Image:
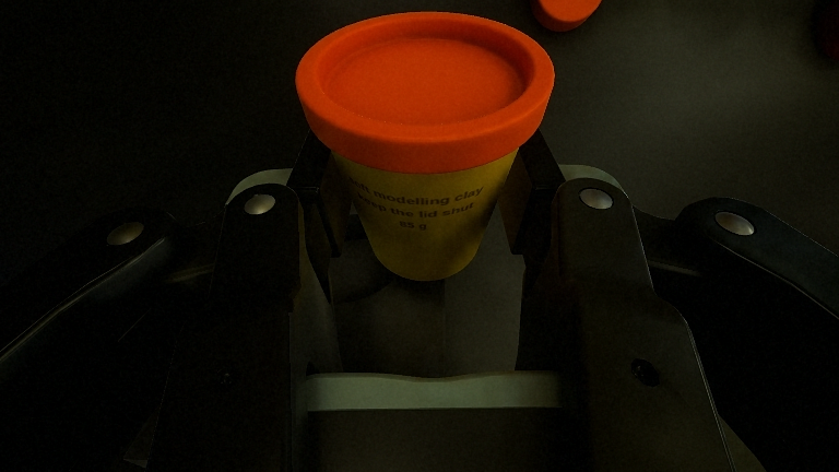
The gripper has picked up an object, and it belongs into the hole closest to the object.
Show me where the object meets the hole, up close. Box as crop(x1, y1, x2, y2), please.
crop(220, 0, 670, 450)
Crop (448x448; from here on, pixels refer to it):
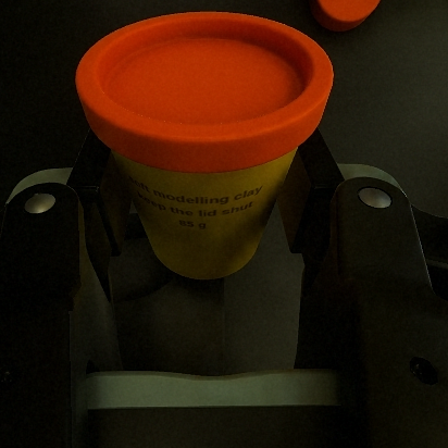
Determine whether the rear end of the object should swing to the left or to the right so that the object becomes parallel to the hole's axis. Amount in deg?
Right, 1°
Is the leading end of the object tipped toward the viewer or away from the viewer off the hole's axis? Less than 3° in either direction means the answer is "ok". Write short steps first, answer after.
If it were straight, the object would be seen about 49° from end-on
It's seen about 38° from end-on
Its rear end leans 49 - 38 = 11° toward the viewer, so its leading end points away from the viewer
Answer: Away
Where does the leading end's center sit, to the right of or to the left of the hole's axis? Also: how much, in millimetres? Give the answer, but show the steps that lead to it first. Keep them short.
Leading end at (204, 230), hole at (127, 251)
Gap along the axis ≈ 8.8 mm
Pushed straight in, it lands at (204, 248)
Its miss has a component of 76.9 px to the right
Scale that way ≈ 2.85 px/mm
Offset = 76.9 / 2.85 = 27.0 mm
Answer: Right, 27.0 mm
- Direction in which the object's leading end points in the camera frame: [0.02, 0.60, 0.80]
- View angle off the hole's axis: 47°
